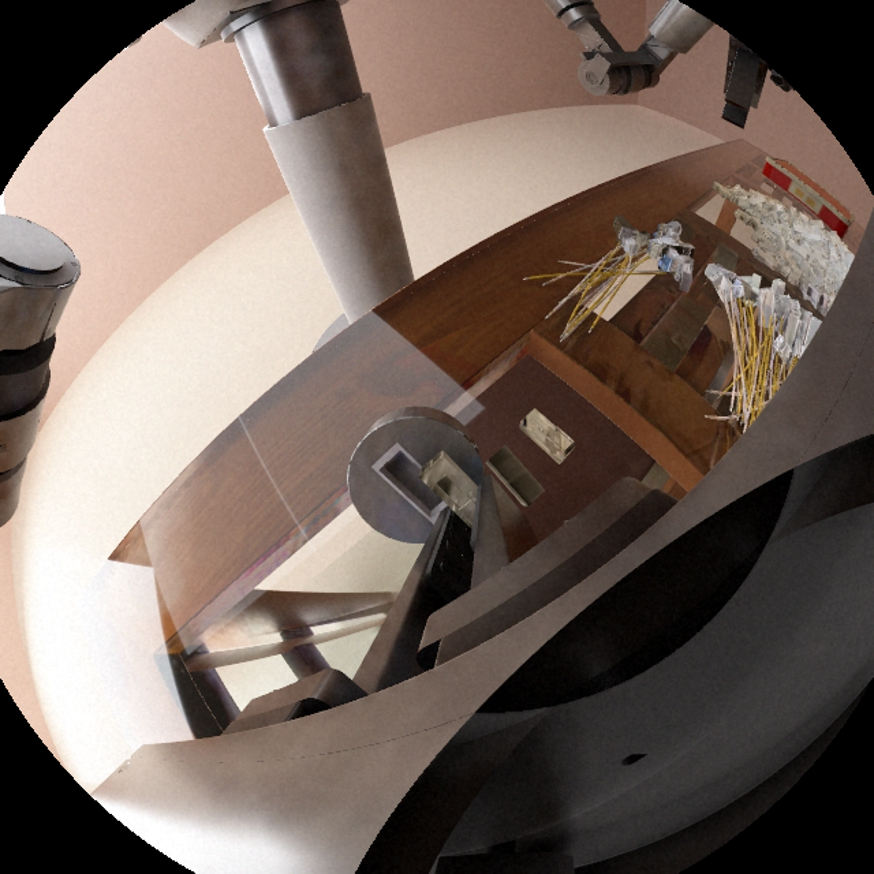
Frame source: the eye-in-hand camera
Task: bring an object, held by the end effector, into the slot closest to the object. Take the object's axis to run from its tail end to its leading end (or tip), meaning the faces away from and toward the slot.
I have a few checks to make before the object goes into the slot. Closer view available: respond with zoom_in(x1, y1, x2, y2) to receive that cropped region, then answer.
zoom_in(270, 360, 550, 640)
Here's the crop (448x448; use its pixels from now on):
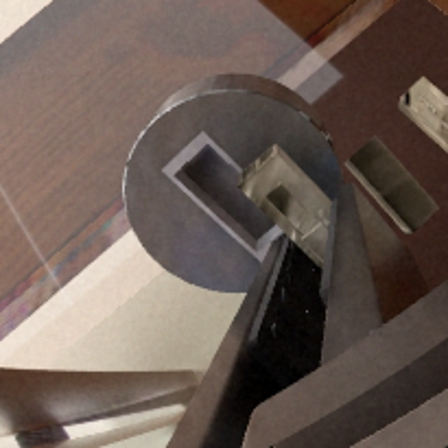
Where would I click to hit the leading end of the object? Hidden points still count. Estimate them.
(299, 201)
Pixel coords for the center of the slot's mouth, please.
(233, 200)
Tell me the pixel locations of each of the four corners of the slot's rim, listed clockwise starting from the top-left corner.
(173, 175), (207, 142), (291, 223), (256, 252)
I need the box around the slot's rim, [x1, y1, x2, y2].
[173, 142, 291, 252]
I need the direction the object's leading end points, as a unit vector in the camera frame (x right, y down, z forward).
[0.00, -0.28, 0.96]
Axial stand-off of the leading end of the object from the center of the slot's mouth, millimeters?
10 mm
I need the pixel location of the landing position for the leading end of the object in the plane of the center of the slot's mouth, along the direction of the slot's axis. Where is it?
(296, 184)
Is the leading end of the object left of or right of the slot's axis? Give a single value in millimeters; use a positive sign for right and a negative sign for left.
16
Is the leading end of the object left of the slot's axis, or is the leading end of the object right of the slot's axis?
Right
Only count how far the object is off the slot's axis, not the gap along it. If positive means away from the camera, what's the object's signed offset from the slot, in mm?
-4 mm
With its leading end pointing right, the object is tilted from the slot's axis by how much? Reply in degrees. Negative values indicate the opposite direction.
0
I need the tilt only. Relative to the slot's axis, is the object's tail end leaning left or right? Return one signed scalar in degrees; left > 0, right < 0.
0
